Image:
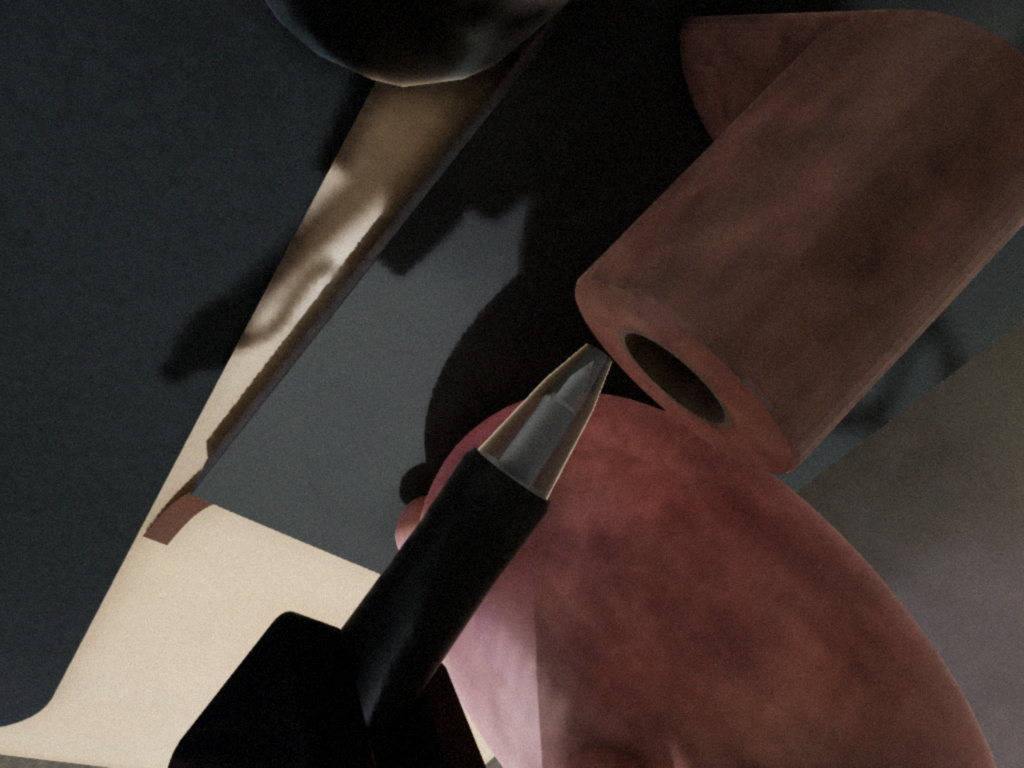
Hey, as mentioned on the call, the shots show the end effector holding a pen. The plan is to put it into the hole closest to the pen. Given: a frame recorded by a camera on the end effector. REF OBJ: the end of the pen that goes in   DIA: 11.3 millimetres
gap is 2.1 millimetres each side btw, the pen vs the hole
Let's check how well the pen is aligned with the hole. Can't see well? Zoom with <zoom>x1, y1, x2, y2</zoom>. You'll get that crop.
<zoom>220, 80, 790, 650</zoom>
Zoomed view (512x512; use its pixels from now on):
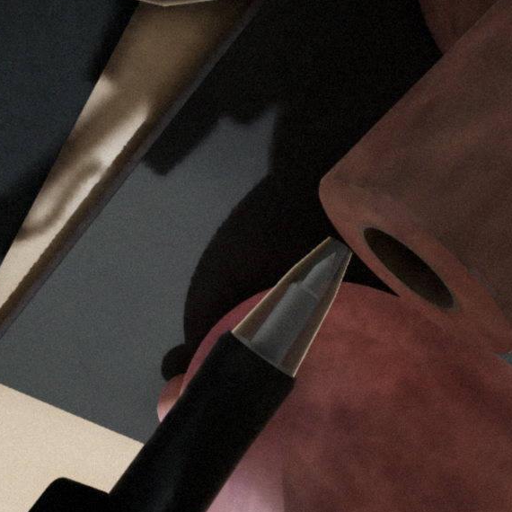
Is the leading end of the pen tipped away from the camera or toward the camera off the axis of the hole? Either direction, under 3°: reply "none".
none
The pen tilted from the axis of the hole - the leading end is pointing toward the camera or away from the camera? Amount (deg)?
1° toward
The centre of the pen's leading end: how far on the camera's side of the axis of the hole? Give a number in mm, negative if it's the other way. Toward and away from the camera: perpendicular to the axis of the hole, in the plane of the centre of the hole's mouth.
4.9
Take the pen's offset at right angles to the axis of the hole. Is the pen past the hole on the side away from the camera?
No
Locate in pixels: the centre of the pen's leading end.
[340, 245]
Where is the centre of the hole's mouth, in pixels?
[406, 268]
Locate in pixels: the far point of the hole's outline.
[394, 275]
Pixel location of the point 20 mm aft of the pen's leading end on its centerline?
[248, 373]
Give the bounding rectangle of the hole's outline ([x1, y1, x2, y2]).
[363, 227, 454, 308]
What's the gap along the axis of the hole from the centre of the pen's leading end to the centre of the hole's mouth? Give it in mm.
4.9 mm
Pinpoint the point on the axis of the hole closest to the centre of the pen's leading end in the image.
[381, 293]
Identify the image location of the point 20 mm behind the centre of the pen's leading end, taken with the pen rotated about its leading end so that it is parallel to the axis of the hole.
[229, 358]
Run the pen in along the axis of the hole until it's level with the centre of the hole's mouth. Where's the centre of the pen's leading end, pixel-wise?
[366, 218]
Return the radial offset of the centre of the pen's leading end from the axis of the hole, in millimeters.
9.6
